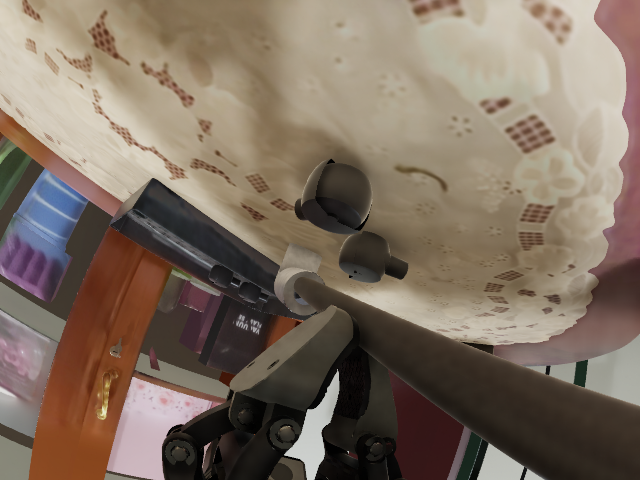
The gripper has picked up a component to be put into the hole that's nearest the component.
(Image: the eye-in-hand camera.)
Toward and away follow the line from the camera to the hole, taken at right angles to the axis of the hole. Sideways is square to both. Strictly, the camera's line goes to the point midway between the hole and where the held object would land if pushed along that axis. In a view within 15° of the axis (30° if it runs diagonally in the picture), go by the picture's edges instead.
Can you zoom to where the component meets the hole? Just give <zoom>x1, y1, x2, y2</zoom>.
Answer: <zoom>250, 220, 350, 320</zoom>
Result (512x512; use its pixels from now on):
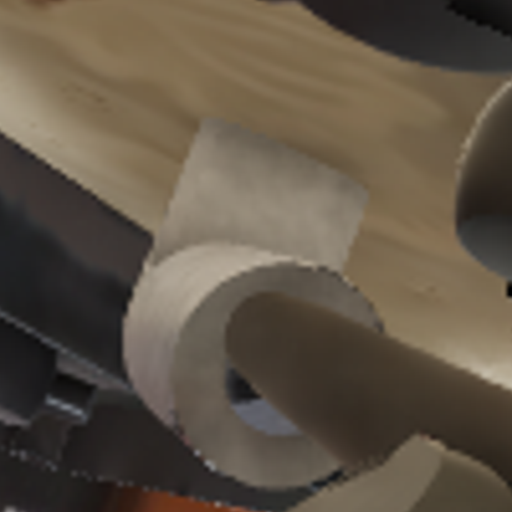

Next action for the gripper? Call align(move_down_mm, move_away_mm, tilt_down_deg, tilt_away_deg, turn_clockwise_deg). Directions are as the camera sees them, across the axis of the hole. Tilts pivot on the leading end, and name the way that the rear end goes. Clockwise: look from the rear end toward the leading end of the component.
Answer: align(3.9, 6.0, -2, 3, 0)

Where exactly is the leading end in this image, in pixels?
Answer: (269, 337)

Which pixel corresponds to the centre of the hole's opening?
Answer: (283, 376)

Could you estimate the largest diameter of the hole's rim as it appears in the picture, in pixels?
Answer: 119

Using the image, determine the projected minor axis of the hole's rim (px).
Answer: 114

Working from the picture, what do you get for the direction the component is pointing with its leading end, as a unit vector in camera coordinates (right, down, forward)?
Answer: [-0.24, 0.03, 0.97]

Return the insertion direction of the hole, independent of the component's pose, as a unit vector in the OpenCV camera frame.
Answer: [-0.30, 0.03, 0.95]

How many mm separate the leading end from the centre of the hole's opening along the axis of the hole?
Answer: Unclear at this size: probably 0 to 15 mm. A closer look would settle it.

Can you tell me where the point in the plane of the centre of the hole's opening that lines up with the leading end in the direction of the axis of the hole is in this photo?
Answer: (259, 332)
